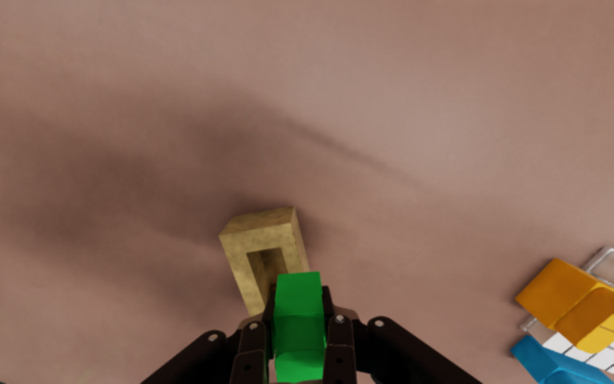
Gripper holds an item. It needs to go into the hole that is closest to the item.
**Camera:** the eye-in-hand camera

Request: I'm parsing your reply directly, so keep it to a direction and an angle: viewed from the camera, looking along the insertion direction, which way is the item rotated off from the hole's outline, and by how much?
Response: clockwise 8°
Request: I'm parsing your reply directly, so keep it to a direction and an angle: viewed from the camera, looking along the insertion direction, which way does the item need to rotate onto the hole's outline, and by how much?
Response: counterclockwise 8°
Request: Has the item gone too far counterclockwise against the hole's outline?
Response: No
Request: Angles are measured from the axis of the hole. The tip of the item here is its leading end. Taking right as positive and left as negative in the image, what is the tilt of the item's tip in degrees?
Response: -3°
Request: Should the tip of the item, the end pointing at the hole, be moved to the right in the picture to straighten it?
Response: Yes
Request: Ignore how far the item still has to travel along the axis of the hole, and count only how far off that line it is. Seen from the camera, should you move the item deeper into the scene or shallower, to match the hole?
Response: Deeper
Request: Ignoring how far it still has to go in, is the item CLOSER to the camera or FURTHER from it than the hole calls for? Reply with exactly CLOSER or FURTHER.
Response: CLOSER
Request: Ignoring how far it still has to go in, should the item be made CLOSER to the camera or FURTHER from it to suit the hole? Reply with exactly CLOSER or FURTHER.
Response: FURTHER
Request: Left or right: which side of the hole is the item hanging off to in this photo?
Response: right
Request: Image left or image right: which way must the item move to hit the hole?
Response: Image left
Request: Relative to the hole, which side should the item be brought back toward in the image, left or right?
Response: Left
